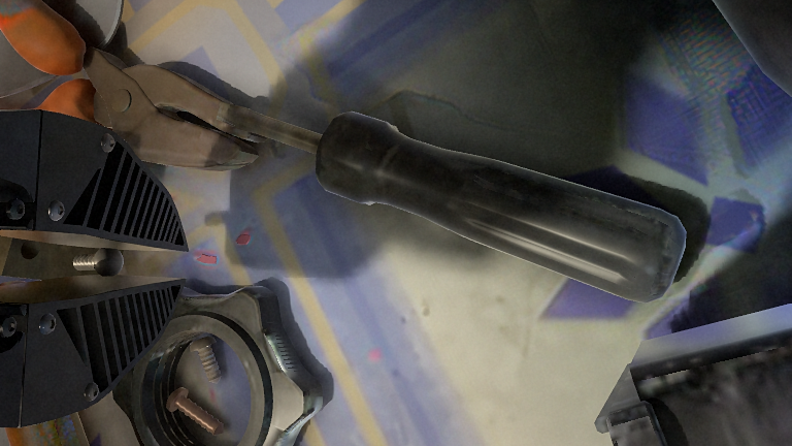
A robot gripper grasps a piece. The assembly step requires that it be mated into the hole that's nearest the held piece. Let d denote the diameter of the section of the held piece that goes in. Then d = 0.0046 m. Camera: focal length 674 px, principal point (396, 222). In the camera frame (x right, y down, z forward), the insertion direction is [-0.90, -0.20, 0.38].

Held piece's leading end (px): (76, 262)
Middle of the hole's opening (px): (30, 248)
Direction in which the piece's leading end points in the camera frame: [-0.86, 0.05, 0.51]
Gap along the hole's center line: 19 mm
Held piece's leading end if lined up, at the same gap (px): (78, 263)
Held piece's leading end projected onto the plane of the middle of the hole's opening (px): (28, 247)
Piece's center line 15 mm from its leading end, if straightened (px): (116, 275)
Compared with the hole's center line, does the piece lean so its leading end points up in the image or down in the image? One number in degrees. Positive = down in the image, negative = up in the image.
11
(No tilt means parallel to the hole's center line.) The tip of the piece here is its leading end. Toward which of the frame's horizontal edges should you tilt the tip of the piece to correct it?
Toward the top edge
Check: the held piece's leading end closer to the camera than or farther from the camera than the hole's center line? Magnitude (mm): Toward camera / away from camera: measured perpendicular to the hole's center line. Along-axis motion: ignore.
Closer, 1 mm
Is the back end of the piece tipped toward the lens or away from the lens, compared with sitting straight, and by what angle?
Toward the lens, 12°
